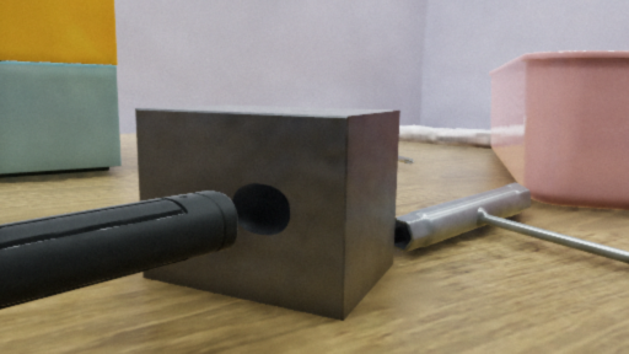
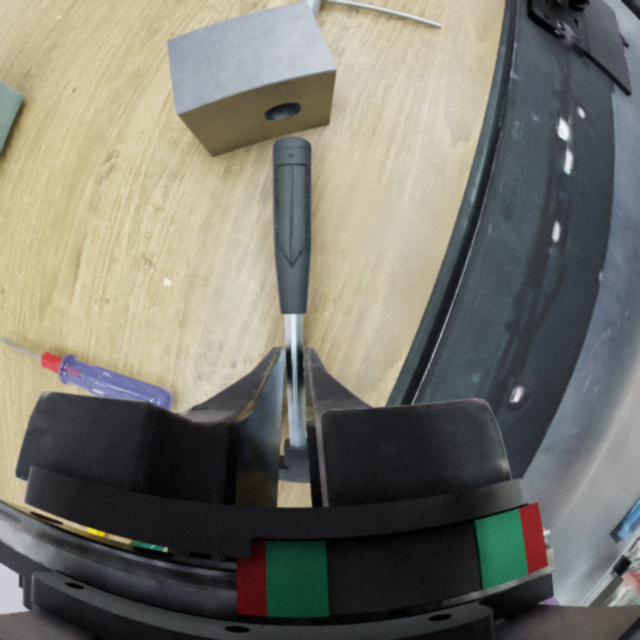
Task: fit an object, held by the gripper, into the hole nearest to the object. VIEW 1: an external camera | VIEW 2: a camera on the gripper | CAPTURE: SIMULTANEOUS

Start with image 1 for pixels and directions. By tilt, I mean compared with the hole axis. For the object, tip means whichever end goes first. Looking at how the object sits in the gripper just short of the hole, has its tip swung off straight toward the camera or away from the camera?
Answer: Its tip has swung 13° toward the camera.
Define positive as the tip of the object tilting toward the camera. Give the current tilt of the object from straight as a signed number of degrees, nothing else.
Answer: 13
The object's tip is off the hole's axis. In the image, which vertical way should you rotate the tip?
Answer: Up
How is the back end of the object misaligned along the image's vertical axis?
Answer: Tilted up
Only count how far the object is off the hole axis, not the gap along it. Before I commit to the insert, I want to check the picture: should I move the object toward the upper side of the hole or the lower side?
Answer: Move it toward the lower side in the picture.
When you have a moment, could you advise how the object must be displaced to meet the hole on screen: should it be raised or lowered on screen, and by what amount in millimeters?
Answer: Lowered, 1.6 mm
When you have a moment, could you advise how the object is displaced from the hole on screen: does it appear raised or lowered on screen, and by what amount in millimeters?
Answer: Raised, 1.6 mm
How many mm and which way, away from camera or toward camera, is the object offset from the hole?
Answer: 0.7 mm toward the camera.
